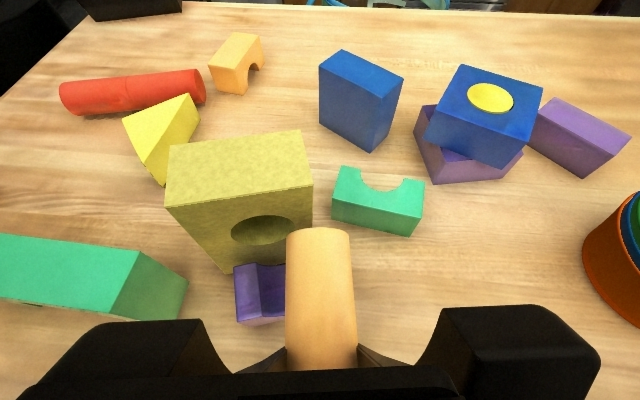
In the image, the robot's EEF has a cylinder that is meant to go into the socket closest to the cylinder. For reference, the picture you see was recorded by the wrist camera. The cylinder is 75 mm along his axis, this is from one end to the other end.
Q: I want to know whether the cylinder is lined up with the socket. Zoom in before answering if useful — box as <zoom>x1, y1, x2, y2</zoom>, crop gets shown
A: <zoom>130, 100, 430, 400</zoom>
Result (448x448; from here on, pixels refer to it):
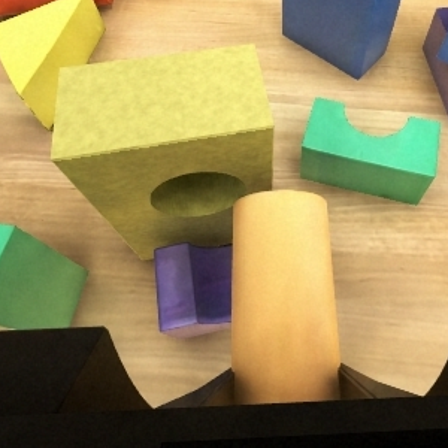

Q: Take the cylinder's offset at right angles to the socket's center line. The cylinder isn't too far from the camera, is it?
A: No, it isn't.

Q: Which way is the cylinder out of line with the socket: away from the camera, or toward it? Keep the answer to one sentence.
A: It is out of line toward the camera.

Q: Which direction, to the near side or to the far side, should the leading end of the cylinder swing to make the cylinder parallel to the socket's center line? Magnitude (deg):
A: far side, 8 degrees

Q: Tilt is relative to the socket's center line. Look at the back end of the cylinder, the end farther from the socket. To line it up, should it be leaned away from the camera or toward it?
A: Toward it
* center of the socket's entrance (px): (198, 196)
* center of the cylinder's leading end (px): (279, 204)
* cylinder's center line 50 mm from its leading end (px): (282, 337)
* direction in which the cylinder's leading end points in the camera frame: [-0.03, -0.91, 0.41]
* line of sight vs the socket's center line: 64 degrees
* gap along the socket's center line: 14.3 mm
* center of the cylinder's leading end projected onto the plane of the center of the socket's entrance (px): (273, 174)
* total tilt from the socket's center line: 13 degrees
